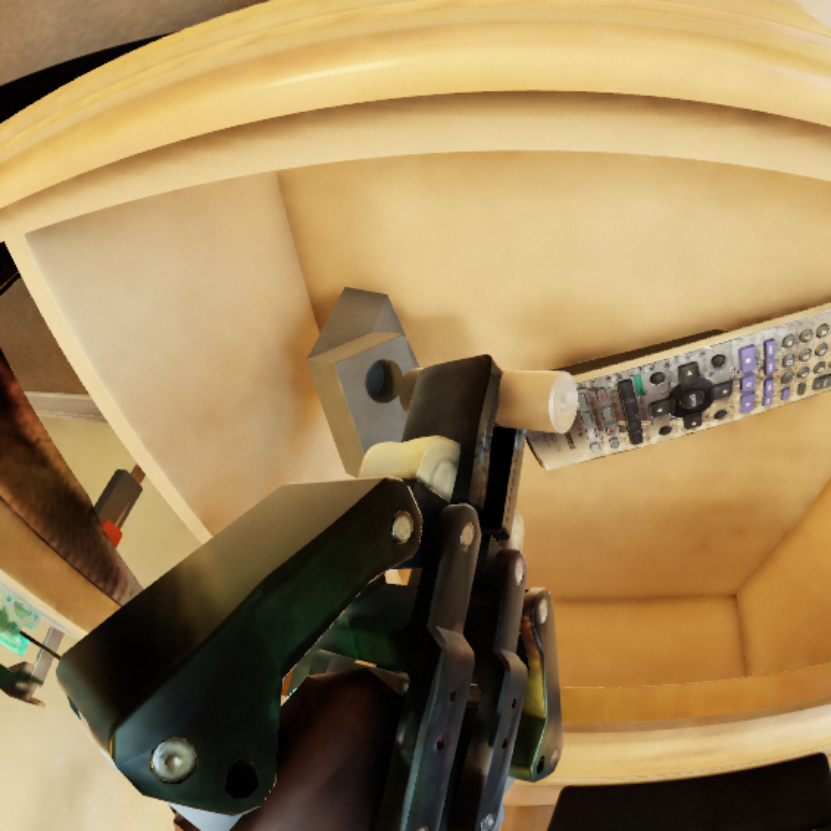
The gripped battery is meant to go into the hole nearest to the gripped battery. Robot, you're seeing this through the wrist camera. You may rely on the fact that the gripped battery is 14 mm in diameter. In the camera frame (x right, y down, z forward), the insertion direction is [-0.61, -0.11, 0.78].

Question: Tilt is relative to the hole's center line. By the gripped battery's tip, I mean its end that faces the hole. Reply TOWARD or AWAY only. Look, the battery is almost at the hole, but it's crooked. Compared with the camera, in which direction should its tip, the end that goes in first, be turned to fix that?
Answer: AWAY

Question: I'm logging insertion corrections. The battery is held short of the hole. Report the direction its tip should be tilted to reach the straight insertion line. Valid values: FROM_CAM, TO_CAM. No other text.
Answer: FROM_CAM

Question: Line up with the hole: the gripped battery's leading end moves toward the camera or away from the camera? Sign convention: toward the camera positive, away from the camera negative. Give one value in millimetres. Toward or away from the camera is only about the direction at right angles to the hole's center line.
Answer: -6.2

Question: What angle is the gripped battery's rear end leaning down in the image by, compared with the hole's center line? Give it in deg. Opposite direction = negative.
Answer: -5
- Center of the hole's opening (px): (384, 381)
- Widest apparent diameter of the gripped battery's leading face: 49 px
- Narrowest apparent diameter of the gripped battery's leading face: 34 px
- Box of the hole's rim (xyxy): [365, 359, 402, 403]
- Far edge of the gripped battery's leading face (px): (432, 395)
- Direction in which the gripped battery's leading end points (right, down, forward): [-0.73, -0.05, 0.68]
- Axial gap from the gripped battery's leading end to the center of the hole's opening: 27.1 mm
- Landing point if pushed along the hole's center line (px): (368, 383)
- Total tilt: 9 degrees
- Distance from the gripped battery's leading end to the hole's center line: 6.5 mm
